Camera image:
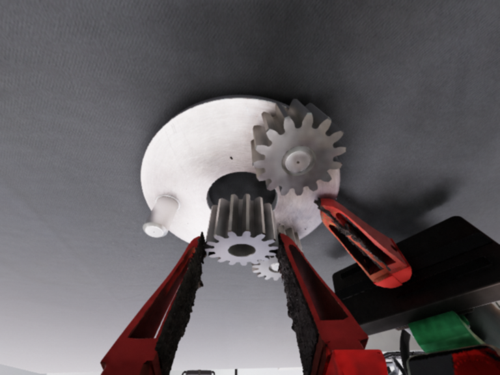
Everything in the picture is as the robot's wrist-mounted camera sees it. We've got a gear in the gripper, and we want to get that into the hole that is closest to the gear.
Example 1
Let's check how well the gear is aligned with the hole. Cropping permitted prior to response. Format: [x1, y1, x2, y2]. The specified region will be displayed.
[160, 130, 290, 260]
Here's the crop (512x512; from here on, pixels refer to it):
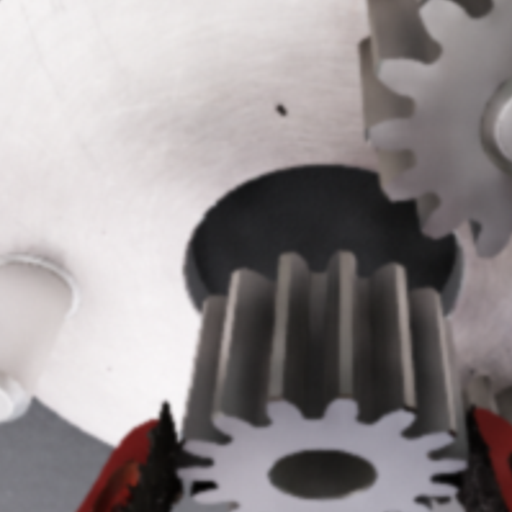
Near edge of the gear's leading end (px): (326, 247)
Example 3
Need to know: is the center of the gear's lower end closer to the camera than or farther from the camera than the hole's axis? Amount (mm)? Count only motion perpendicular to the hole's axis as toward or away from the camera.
Farther, 0.2 mm
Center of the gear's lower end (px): (325, 334)
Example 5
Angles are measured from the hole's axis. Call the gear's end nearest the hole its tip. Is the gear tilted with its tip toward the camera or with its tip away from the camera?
It's tilted 7° with its tip toward the camera.
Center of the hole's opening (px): (325, 282)
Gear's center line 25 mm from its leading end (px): (322, 474)
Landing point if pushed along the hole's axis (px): (326, 283)
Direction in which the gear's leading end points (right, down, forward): [-0.01, -0.70, 0.71]
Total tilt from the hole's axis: 7°
